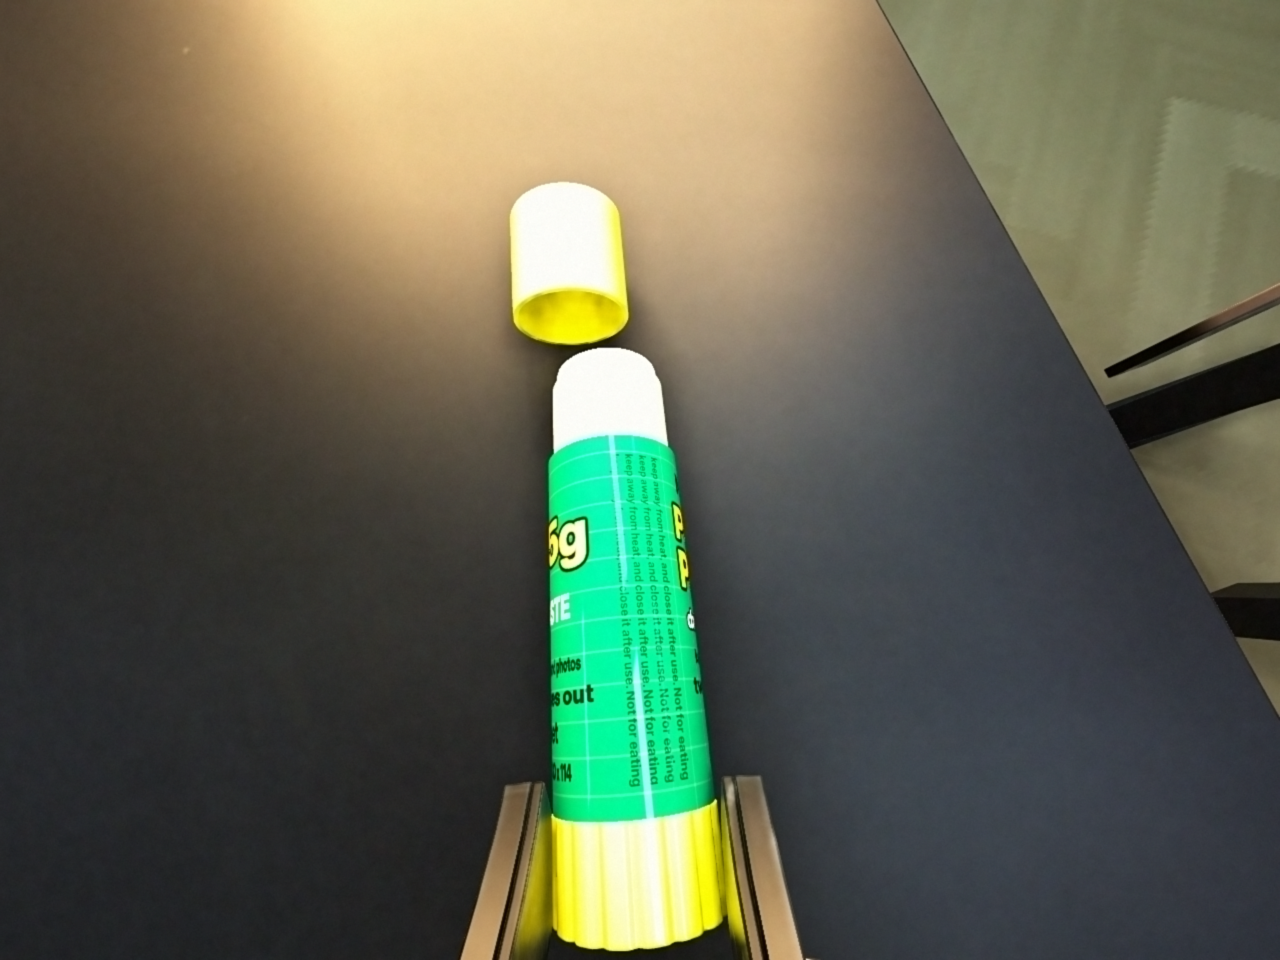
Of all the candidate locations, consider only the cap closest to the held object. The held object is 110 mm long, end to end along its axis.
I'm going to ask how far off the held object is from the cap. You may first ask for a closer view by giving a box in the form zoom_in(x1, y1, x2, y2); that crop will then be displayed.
zoom_in(350, 70, 1040, 760)
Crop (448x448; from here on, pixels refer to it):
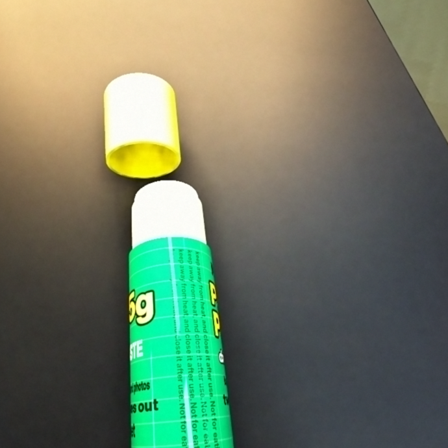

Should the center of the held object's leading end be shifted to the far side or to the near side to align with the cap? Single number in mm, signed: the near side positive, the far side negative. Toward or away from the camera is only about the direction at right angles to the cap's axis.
-2.8

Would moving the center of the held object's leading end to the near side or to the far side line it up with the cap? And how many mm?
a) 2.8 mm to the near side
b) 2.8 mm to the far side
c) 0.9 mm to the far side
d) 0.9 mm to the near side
b

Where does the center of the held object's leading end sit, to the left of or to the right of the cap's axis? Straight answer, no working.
right

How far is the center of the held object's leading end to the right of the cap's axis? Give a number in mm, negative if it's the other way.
8.0

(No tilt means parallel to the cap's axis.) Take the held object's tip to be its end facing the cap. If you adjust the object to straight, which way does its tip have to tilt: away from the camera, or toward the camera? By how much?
Toward the camera, 12 degrees

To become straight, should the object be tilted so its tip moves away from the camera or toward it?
It should be tilted so its tip moves toward the camera.

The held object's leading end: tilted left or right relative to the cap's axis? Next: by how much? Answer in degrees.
right, 1°

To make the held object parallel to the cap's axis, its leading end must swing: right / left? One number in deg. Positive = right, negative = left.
-1
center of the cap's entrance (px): [143, 162]
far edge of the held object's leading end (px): [166, 216]
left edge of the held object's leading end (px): [134, 200]
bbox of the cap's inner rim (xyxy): [109, 143, 177, 177]
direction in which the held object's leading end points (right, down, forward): [-0.08, -0.91, 0.40]
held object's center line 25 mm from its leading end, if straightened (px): [171, 261]
